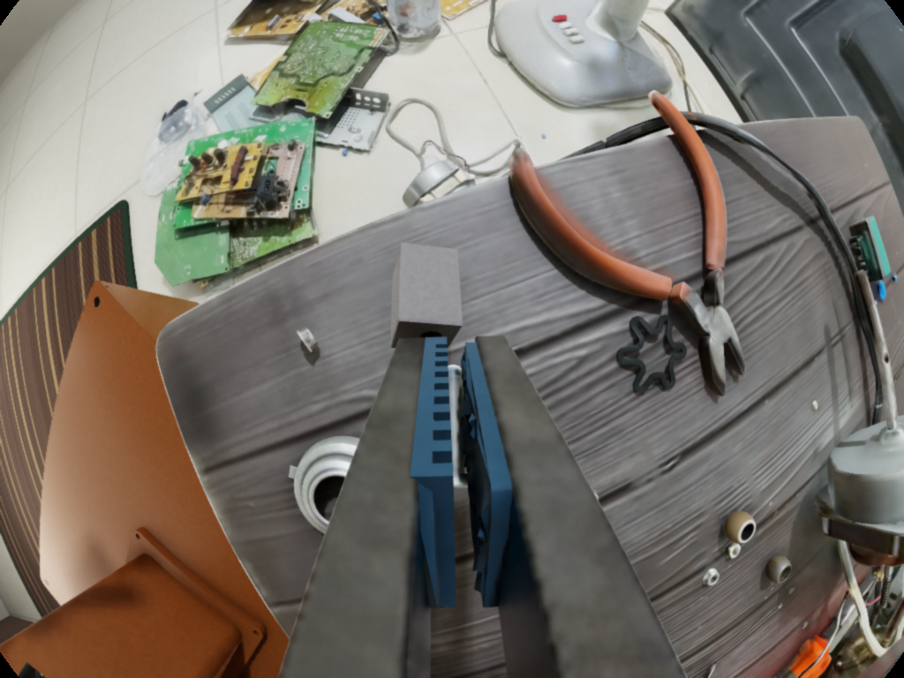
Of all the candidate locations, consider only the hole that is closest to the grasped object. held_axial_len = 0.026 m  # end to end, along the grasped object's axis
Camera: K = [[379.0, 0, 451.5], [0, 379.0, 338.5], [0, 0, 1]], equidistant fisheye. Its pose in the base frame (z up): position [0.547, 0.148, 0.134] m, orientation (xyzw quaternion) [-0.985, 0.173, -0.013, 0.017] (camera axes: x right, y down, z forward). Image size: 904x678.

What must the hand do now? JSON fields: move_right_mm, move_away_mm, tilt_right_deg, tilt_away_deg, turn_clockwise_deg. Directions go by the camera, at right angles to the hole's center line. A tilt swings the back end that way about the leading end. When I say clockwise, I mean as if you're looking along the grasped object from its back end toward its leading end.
{"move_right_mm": -4.3, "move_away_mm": -4.3, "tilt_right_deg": 1, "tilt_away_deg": 0, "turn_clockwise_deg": 0}
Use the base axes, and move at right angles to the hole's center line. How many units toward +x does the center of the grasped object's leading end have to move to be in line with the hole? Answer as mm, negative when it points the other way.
-3.6
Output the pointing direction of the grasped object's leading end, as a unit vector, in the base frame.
[0.30, 0.87, -0.38]
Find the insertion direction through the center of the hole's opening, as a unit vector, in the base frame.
[0.28, 0.88, -0.38]
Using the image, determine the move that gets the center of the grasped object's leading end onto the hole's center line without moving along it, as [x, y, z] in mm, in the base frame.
[-3.6, 2.9, 4.0]
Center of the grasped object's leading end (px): (452, 367)
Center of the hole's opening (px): (431, 336)
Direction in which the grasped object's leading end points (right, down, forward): [-0.03, -0.91, 0.42]
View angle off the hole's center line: 65.0 degrees
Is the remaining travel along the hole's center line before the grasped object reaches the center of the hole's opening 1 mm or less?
No
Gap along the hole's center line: 5.7 mm
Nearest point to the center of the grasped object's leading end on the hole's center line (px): (431, 360)
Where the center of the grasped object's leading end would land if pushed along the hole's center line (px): (451, 343)
